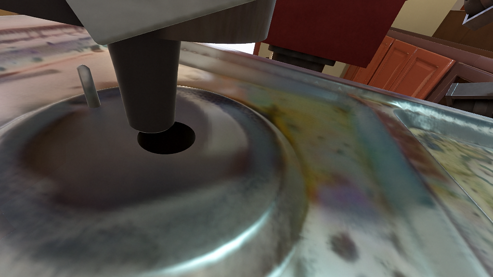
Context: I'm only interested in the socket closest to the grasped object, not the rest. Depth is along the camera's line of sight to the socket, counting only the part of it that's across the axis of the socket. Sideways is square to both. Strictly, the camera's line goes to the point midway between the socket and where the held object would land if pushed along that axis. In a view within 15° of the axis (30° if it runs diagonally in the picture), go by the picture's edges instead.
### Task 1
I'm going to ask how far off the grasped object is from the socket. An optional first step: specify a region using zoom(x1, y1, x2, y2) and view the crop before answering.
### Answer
zoom(10, 0, 230, 220)
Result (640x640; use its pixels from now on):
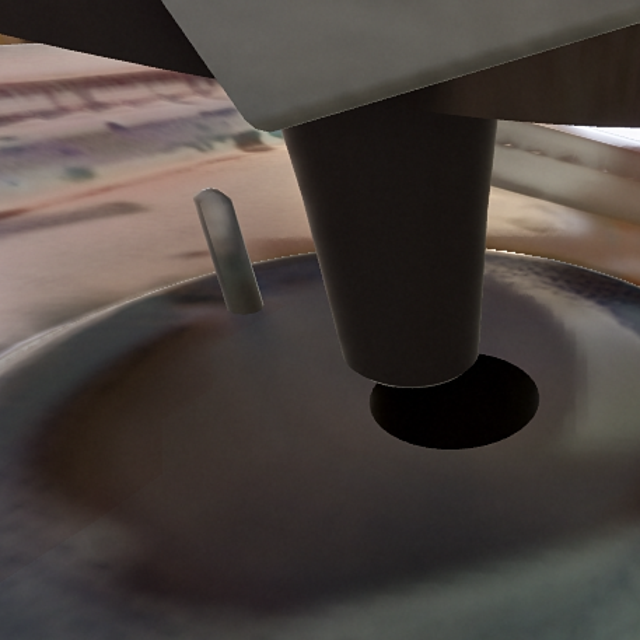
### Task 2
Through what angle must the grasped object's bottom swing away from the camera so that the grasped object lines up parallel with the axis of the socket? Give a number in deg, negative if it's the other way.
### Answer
0.3
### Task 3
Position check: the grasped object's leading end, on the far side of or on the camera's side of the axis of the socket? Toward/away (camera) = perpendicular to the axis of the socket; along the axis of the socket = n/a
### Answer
camera's side
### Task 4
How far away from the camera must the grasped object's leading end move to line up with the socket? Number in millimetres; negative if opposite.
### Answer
2
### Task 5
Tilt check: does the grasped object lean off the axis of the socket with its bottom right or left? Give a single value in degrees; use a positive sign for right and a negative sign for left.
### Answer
-0.9
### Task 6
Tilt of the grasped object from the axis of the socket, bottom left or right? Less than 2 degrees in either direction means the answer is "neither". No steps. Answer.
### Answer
neither
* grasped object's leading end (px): (414, 355)
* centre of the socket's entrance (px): (458, 396)
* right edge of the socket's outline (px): (538, 391)
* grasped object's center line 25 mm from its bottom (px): (396, 136)
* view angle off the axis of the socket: 51.9 degrees
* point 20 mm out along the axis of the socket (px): (451, 259)
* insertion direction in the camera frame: [-0.20, 0.78, 0.59]
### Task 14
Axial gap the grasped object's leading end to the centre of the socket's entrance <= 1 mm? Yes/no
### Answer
no
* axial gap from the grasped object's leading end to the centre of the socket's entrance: 8 mm
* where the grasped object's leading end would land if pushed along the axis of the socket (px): (419, 408)
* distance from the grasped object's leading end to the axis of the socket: 5 mm
